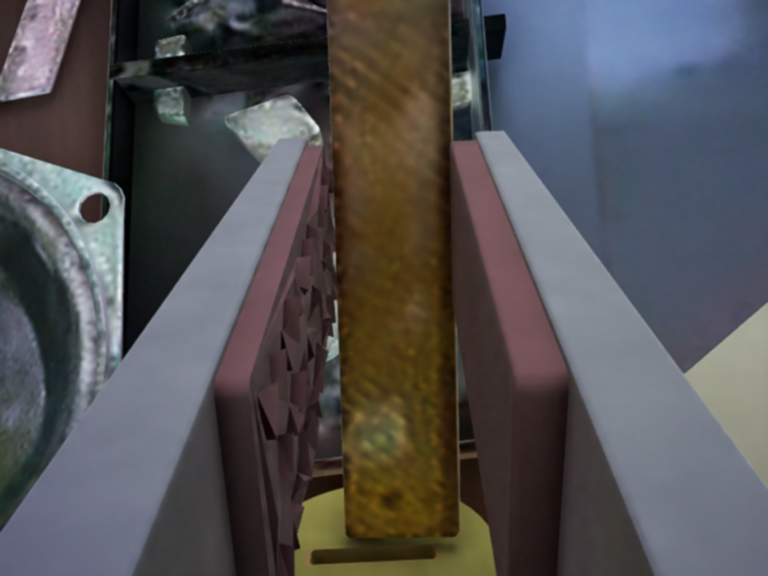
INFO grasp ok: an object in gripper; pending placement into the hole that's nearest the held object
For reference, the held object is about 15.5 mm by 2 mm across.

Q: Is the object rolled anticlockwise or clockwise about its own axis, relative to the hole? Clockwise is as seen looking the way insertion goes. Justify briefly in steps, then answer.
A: Across its leading end, its midline runs from x=346, y=534 to x=458, y=543
Matched to the hole, that would run from x=344, y=540 to x=458, y=537
So it's rolled about 10° clockwise
Final answer: Clockwise
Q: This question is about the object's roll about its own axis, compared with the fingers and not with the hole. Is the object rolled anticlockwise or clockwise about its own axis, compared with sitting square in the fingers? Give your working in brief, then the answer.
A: Across its leading end, its midline runs from x=346, y=534 to x=458, y=543
Square in the fingers, that would run from x=344, y=540 to x=458, y=537
So it's rolled about 10° clockwise
Final answer: Clockwise
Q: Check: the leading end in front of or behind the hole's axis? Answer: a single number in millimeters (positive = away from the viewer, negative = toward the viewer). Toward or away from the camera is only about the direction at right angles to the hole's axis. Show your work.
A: Leading end at x=401, y=538, hole at x=372, y=554
Gap along the axis ≈ 0.9 mm
Pushed straight in, it lands at x=401, y=544
Its miss has a component of 7.3 px away from the viewer
Scale that way ≈ 4.8 px/mm
Offset = 7.3 / 4.8 = 1.5 mm
Final answer: 1.5
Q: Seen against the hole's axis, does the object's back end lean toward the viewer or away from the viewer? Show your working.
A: If it were straight, the object would be seen about 53° from end-on
It's seen about 59° from end-on
Its back end leans 59 - 53 = 6° away from the viewer, so its leading end points toward the viewer
Final answer: Away
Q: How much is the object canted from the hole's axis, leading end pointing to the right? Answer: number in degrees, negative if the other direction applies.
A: -2
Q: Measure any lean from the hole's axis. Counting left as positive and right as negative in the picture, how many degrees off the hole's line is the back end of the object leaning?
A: -2°
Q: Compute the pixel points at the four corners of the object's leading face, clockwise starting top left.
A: x=348, y=530, x=458, y=539, x=457, y=547, x=344, y=538
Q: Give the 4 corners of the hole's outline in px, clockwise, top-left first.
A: x=311, y=549, x=434, y=543, x=436, y=558, x=309, y=564
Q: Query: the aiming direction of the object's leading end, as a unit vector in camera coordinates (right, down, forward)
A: [0.03, 0.97, 0.23]
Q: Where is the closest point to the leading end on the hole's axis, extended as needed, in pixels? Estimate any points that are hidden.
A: x=372, y=548
